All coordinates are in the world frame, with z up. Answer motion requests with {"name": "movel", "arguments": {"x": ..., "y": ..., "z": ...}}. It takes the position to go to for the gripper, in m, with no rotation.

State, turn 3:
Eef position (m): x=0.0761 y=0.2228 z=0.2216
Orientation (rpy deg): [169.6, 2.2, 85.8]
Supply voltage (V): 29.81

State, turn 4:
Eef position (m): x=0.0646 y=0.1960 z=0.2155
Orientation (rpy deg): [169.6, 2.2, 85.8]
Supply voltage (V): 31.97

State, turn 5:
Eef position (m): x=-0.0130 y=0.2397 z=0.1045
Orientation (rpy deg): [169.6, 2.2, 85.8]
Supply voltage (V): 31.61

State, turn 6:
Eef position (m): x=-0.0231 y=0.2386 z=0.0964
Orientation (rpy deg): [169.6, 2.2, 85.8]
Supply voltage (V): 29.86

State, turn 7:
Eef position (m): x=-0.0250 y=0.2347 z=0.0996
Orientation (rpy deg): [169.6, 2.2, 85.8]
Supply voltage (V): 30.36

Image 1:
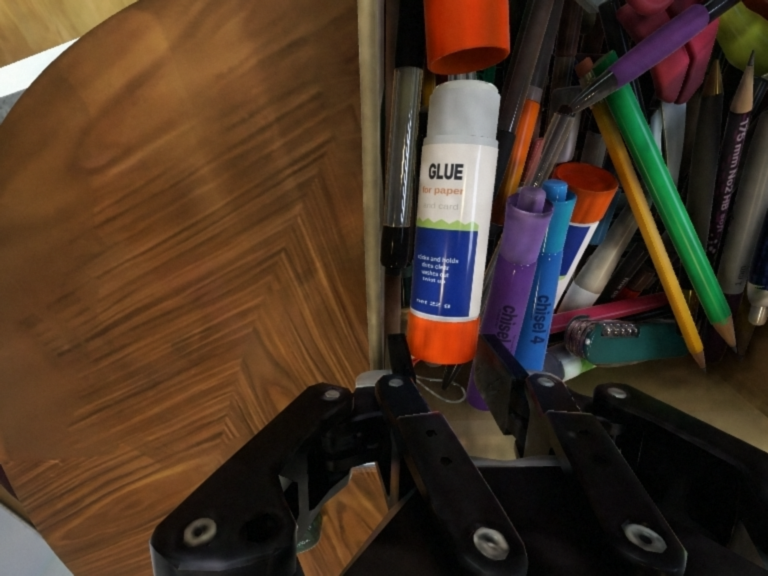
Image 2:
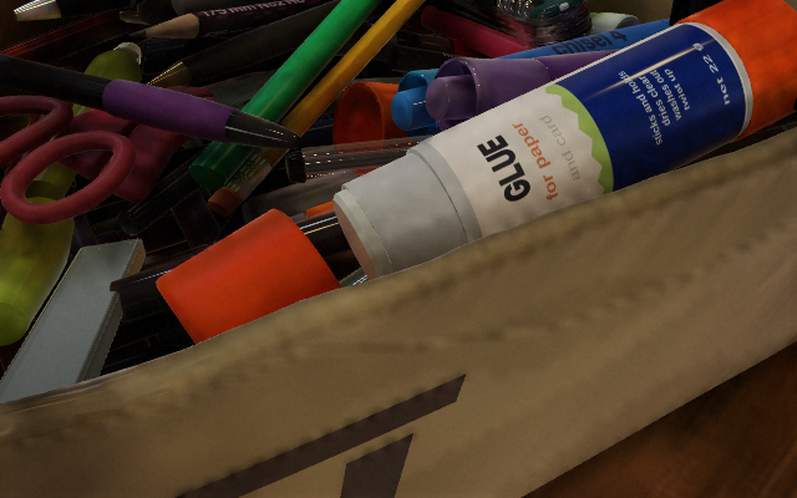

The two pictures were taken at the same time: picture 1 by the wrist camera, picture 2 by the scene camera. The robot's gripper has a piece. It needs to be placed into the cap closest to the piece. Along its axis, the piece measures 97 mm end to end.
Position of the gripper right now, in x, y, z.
x=-0.0250 y=0.2347 z=0.0996
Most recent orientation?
[169.6, 2.2, 85.8]
